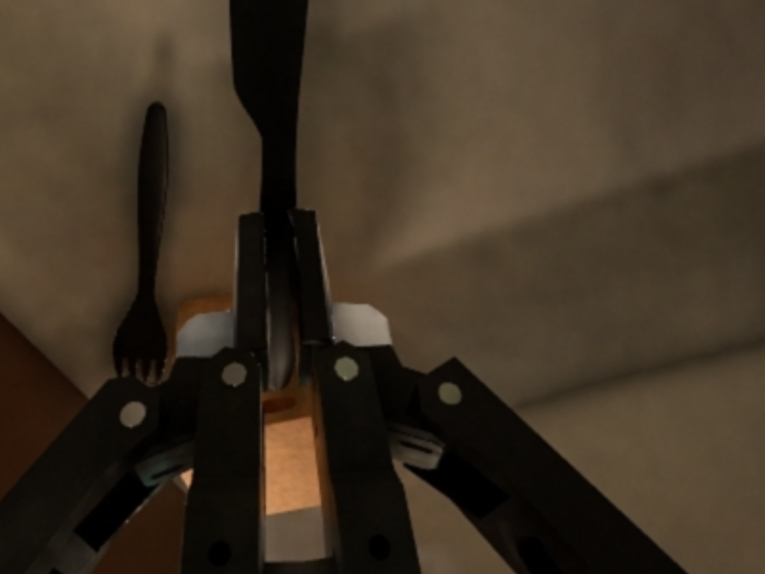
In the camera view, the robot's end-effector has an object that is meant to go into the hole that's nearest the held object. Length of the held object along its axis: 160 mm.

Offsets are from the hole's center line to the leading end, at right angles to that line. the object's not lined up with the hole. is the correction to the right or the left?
to the left
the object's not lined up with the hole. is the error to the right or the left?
to the right
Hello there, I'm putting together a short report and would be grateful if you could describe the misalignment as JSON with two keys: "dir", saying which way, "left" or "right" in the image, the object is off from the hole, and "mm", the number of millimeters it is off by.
{"dir": "right", "mm": 3.1}
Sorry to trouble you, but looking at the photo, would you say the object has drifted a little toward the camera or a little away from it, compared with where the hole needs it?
away
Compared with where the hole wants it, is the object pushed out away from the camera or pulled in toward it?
Pushed out
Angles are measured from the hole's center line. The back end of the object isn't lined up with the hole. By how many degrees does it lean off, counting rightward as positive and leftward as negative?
+12°
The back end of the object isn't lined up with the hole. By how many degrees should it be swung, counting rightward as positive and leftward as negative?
-12°
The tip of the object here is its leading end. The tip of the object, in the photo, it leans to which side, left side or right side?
left
